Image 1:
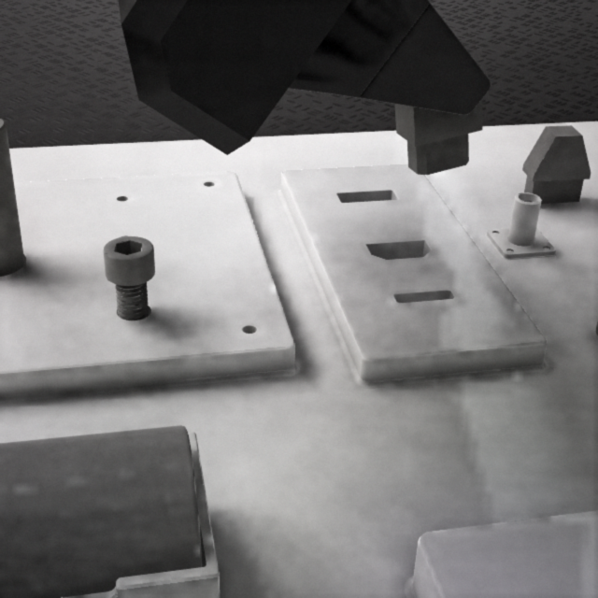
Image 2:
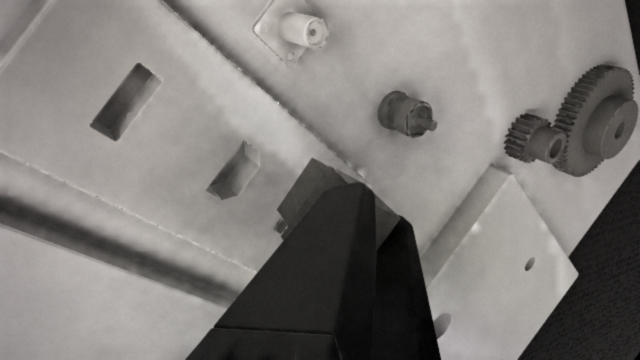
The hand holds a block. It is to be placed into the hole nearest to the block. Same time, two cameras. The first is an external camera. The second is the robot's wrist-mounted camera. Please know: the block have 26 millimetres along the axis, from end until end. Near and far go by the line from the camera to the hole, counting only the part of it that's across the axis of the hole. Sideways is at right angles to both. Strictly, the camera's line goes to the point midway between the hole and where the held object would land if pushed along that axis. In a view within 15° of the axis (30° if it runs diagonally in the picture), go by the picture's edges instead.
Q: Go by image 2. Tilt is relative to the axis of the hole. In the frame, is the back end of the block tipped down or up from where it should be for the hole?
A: down

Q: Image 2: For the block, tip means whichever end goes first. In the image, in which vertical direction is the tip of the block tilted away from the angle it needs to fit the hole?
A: Up

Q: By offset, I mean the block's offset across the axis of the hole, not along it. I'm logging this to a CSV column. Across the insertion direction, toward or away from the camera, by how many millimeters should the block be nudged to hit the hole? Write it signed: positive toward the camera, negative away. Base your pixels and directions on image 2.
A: 1.2

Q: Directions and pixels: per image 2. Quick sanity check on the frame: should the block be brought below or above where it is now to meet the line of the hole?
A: Below
